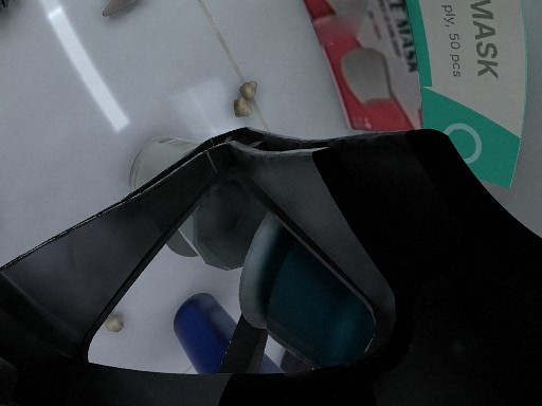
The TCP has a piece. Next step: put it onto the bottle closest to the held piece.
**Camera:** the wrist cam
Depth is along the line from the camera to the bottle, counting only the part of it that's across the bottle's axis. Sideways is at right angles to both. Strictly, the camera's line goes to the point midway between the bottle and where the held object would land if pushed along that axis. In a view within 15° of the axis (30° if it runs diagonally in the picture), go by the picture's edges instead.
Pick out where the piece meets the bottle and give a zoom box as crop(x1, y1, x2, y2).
crop(150, 96, 460, 406)
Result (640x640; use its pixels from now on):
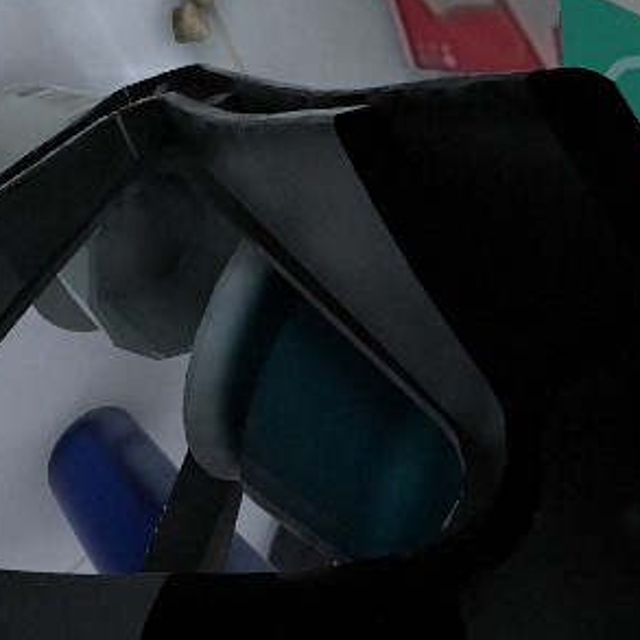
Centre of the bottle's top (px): (186, 265)
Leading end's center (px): (324, 320)
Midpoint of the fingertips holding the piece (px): (231, 223)
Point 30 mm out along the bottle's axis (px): (341, 360)
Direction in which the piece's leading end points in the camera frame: [-0.62, -0.26, 0.74]
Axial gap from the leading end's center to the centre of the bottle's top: 24.6 mm
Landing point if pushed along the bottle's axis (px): (203, 252)

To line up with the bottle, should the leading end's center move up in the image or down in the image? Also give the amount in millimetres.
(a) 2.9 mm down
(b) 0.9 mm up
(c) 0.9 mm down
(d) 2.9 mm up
a

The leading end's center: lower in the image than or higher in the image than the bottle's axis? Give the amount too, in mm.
2.9 mm higher

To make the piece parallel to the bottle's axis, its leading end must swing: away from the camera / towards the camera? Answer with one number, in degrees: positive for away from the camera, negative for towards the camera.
0.3

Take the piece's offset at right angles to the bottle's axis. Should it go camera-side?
Yes.

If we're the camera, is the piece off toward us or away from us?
away from us
